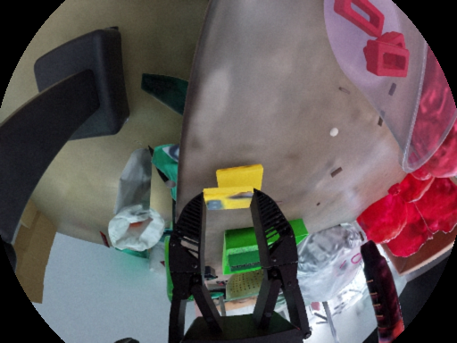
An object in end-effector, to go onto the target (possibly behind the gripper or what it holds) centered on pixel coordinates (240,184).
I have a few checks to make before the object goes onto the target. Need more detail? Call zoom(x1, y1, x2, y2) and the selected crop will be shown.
zoom(170, 140, 300, 270)
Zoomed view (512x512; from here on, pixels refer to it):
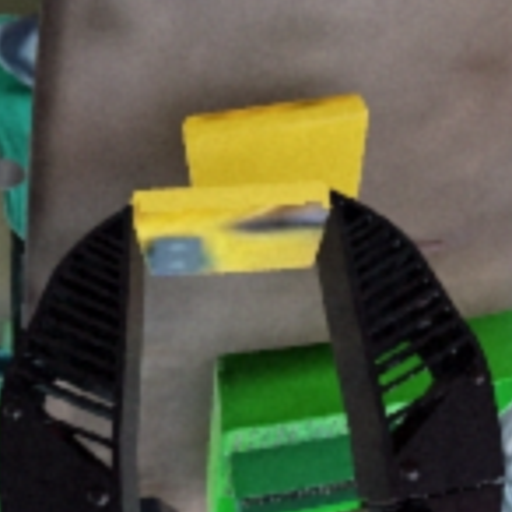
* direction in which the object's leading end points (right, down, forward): [-0.06, -0.82, 0.57]
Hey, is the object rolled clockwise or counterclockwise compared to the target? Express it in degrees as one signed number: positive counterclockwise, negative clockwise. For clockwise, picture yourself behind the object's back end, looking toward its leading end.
-2.4
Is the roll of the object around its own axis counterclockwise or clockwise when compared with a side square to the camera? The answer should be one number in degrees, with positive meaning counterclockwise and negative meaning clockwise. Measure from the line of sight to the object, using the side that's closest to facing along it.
-1.6
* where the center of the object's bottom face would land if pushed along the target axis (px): (225, 192)
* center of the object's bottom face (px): (229, 218)
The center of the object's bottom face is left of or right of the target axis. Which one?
left
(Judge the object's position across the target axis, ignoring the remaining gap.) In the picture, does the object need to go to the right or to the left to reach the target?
It needs to go to the right.
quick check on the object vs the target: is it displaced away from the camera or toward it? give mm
away from the camera, 3 mm
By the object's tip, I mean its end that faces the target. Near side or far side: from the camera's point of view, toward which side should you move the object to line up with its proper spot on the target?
Near side
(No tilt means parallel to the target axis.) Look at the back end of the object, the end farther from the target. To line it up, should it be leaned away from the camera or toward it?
Toward it
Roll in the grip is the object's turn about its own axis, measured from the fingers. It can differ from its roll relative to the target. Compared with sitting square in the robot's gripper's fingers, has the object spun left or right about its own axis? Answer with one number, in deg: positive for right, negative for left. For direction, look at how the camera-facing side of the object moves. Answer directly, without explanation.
0.2
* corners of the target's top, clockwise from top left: (184, 138), (371, 111), (358, 203), (199, 227)
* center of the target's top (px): (279, 174)
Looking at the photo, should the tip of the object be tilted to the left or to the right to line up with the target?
To the left.
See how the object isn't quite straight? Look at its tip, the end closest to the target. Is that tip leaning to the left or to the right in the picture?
Right
